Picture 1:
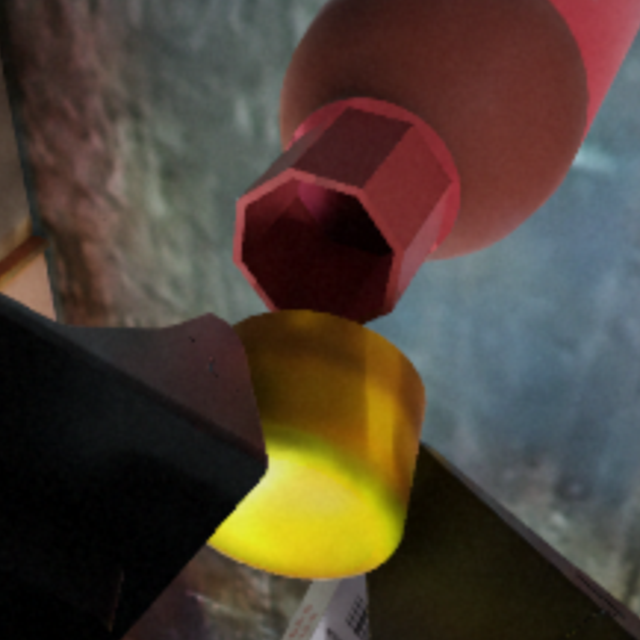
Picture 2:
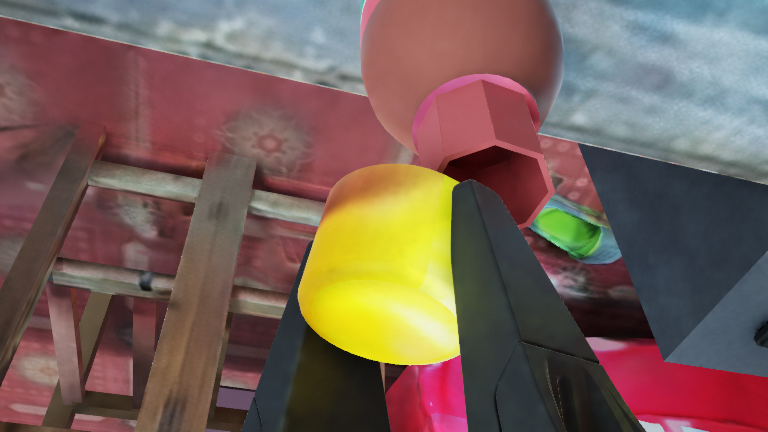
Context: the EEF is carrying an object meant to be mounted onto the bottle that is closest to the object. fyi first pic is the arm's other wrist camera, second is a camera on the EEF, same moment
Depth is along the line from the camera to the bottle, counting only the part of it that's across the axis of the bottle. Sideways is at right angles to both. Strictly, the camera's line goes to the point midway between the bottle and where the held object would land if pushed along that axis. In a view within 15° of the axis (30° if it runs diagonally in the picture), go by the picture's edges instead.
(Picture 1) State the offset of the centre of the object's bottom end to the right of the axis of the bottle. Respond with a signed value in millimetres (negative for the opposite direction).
11.5
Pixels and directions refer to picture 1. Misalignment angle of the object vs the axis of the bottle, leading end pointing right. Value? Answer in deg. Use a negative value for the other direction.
-14
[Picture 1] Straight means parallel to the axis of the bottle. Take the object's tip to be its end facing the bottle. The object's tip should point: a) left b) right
b
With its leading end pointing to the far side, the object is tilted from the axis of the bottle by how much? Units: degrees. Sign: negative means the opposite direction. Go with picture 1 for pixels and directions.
-4
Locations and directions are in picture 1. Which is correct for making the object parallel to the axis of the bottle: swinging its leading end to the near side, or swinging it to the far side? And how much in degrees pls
4° to the far side
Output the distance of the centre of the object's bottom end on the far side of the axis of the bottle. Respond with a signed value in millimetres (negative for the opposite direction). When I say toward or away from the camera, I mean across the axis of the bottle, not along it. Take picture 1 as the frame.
13.7
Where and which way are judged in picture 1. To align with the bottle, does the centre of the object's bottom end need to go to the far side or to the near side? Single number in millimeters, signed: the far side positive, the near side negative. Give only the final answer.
-13.7
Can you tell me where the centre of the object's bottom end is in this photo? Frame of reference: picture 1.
[316, 380]
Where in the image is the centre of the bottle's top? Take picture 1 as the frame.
[313, 256]
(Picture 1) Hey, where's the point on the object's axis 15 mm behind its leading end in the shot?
[295, 455]
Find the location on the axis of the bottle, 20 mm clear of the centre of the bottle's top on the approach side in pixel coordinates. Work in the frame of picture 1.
[257, 326]
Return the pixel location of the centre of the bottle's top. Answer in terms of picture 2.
[489, 193]
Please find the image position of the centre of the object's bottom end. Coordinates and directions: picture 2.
[408, 215]
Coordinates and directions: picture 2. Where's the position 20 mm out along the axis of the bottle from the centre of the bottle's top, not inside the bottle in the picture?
[503, 260]
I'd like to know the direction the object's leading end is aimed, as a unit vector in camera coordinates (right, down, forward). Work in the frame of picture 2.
[0.18, -0.76, 0.63]
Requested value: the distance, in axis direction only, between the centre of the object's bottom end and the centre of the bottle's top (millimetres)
7.5
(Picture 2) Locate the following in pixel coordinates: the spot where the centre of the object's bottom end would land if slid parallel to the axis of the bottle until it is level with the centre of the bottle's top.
[406, 191]
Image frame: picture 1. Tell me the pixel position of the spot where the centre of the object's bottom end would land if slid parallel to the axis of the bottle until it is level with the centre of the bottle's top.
[334, 354]
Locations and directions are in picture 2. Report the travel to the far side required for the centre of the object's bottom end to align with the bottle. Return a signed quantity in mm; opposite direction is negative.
3.9
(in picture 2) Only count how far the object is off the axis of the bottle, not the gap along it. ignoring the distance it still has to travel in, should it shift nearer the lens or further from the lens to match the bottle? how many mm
further from the lens, 3.9 mm
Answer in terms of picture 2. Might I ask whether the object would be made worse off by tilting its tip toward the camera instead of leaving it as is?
Yes
